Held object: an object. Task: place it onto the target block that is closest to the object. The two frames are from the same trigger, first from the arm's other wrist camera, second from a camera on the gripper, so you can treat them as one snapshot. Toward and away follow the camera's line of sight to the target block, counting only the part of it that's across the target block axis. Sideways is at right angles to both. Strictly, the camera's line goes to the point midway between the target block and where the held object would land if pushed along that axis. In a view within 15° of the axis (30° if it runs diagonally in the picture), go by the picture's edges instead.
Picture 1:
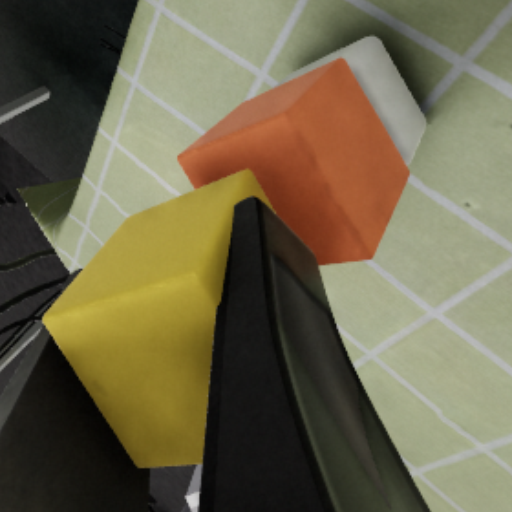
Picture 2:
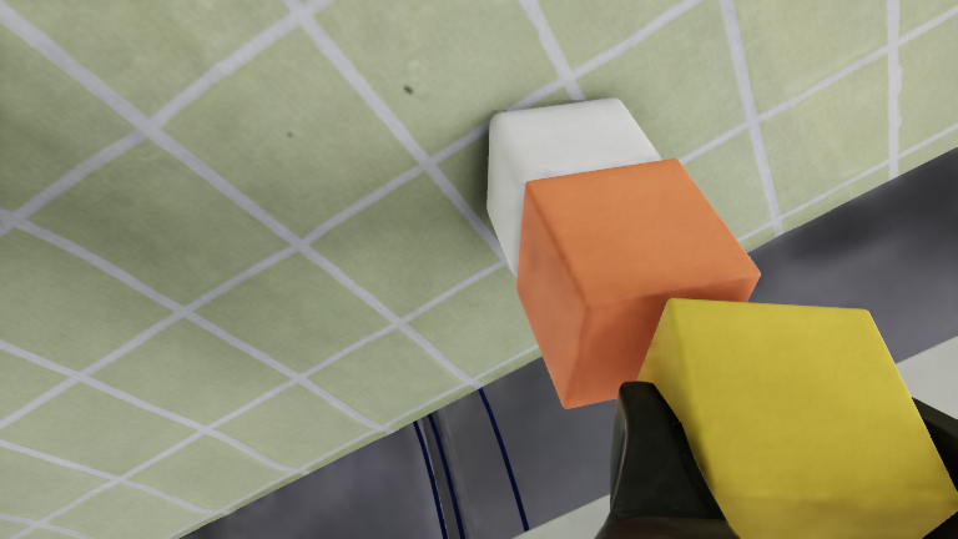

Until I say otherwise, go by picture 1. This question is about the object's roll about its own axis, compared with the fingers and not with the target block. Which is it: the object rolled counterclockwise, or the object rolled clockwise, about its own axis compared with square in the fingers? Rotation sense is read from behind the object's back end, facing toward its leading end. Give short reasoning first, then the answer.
Across its leading end, its midline runs from (183, 192) to (257, 316)
Square in the fingers, that would run from (180, 194) to (260, 315)
So it's rolled about 3° clockwise
Final answer: Clockwise
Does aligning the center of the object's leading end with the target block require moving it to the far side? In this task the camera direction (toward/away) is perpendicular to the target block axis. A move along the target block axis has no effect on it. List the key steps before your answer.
Picture 1: leading end at (221, 255), target block at (262, 204)
Picture 2: leading end at (735, 360), target block at (657, 348)
Let g be the gap along the axis, d the offset away from picture 1's camera, and s the offset to the right in picture 1
s ≈ -0.2 mm
In picture 1 it looks 14.9 mm out along the axis: 0.7 g + 0.72 d = 14.9
In picture 2 it looks 11.7 mm across the axis (right is positive): 1.0 d = 11.7
Solving: g = 9.3 mm, d = 11.7 mm
Final answer: No
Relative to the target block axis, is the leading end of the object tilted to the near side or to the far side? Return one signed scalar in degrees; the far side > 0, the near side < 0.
+14
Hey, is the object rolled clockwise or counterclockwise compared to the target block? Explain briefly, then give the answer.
Across its leading end, its midline runs from (183, 192) to (257, 316)
Matched to the target block, that would run from (181, 193) to (259, 315)
So it's rolled about 2° clockwise
Final answer: Clockwise
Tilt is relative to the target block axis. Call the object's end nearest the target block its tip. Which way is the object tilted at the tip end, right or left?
Left
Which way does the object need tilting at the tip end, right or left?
Right
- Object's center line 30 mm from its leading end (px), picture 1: (174, 359)
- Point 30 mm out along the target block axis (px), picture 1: (189, 296)
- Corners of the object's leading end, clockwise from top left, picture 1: (126, 215), (250, 165), (327, 299), (196, 330)
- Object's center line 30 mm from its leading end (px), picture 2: (781, 517)
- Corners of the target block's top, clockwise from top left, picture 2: (586, 308), (765, 273), (711, 379), (563, 412)
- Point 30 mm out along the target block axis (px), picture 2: (732, 489)
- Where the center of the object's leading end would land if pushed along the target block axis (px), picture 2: (712, 321)
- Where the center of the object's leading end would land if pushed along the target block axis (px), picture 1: (240, 231)
